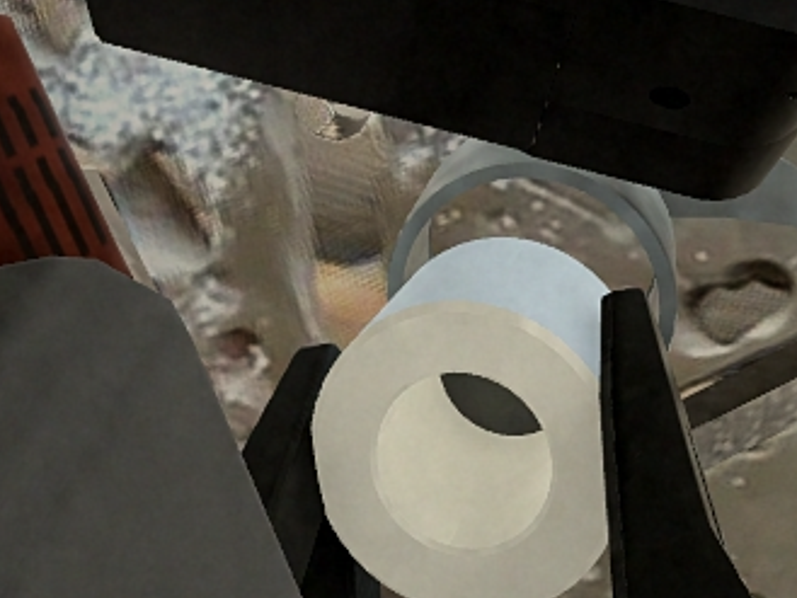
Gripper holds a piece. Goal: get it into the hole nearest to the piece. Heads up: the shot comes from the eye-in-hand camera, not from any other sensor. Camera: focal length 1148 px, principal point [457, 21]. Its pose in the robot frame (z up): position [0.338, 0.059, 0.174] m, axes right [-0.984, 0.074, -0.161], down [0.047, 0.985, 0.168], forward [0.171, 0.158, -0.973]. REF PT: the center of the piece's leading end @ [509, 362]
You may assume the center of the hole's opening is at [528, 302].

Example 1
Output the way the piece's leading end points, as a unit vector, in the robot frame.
[-0.04, 0.13, -0.99]
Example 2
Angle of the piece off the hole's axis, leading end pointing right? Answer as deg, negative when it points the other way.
4
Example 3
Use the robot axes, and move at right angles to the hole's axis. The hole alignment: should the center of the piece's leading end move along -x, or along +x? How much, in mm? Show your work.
Move right ≈ 0.5 mm, along [-0.96, 0.29, 0.00]
Move to the far side ≈ -7.5 mm, along [0.29, 0.96, 0.00]
x: 0.5 × -0.96 + -7.5 × 0.29 = -2.7 mm
Answer: 2.7 mm -x
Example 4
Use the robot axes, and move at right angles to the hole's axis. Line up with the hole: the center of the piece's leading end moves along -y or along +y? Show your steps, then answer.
Move right ≈ 0.5 mm, along [-0.96, 0.29, 0.00]
Move to the far side ≈ -7.5 mm, along [0.29, 0.96, 0.00]
y: 0.5 × 0.29 + -7.5 × 0.96 = -7.1 mm
Answer: -y
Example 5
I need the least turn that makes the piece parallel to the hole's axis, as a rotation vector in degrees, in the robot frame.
[-7, -2, 0]
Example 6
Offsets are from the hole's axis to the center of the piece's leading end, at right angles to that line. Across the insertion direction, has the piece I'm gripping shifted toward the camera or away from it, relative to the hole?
It has shifted away from the camera.
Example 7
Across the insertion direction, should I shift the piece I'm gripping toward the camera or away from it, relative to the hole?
I should shift it toward the camera.
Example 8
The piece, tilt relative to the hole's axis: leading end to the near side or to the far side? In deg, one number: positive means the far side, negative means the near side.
6
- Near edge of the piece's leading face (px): [541, 240]
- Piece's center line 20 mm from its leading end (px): [482, 419]
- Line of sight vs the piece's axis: 21°
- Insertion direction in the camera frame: [0.16, -0.17, 0.97]
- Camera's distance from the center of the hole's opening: 16.1 cm
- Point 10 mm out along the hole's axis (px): [520, 333]
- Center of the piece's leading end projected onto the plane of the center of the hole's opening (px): [512, 350]
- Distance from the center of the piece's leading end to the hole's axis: 7.5 mm
